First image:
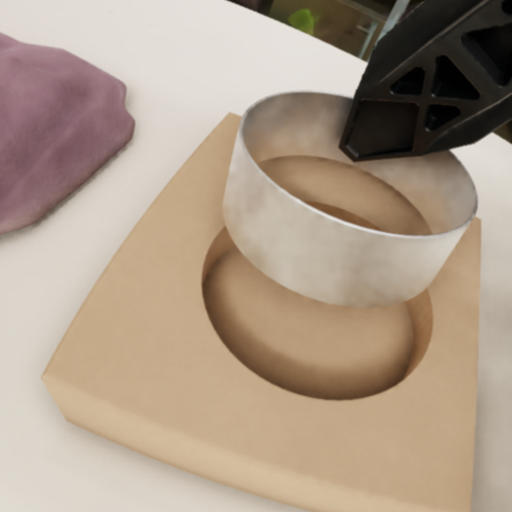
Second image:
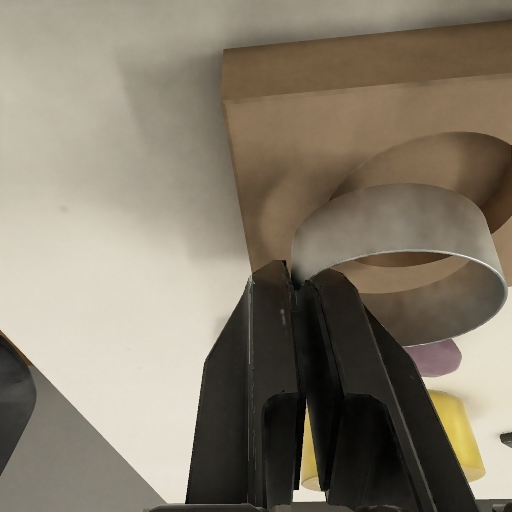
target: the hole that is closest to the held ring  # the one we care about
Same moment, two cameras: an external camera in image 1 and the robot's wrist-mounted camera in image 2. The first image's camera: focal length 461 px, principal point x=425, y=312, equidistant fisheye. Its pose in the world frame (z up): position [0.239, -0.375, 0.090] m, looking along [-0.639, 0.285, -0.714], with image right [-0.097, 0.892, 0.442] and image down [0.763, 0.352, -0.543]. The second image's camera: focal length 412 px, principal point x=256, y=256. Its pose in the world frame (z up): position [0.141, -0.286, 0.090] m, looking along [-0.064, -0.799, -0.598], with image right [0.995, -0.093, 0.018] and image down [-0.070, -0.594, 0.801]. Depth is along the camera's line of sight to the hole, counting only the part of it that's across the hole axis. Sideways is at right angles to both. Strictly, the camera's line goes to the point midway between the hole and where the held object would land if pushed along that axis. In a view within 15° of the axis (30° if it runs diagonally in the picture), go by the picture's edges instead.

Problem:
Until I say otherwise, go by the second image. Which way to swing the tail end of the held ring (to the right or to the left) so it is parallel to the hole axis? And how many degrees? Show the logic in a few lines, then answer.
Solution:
Leading end at x=384, y=248
10 mm back along its center line: x=388, y=282
If it were straight, that would be at x=392, y=281
The difference has a component of 3.9 px to the left
At about 4.31 px/mm, that's 3.9 / 4.31 = 0.9 mm
Its tail end leans asin(0.9 / 10) = 5° that way, so its leading end points to the right
So: 5 degrees right
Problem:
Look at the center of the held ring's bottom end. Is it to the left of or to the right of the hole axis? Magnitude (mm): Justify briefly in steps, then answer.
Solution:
Leading end at x=384, y=248, hole at x=420, y=212
Gap along the axis ≈ 8.9 mm
Pushed straight in, it lands at x=377, y=222
Its miss has a component of 44.2 px to the left
Scale that way ≈ 4.0 px/mm
Offset = 44.2 / 4.0 = 11.0 mm
So: 11.0 mm left
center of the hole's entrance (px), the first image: x=323, y=286
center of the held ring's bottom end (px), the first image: x=336, y=219
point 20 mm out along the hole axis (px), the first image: x=356, y=219
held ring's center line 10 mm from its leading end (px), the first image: x=352, y=180
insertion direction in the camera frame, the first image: [-0.44, 0.54, 0.71]
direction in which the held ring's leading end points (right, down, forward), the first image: [-0.42, 0.62, 0.66]
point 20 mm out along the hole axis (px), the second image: x=442, y=275
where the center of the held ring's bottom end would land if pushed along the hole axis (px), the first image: x=323, y=246
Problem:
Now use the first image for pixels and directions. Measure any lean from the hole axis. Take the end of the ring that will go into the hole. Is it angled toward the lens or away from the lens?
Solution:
Toward the lens
